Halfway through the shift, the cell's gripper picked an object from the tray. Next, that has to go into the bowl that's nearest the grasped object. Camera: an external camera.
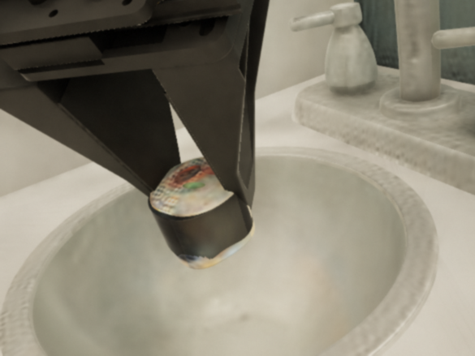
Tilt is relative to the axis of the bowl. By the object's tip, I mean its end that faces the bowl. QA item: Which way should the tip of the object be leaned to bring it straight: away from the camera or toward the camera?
The tip should be leaned 6° toward the camera.
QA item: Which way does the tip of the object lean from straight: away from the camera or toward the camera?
The tip leans 6° away from the camera.
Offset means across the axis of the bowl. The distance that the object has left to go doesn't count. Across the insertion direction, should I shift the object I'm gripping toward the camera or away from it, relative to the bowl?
I should shift it away from the camera.
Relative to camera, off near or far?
Near
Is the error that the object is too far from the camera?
No
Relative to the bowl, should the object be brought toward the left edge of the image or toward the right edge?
It should be brought toward the right edge.
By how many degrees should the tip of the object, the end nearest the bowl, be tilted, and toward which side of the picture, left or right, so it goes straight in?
4° to the left
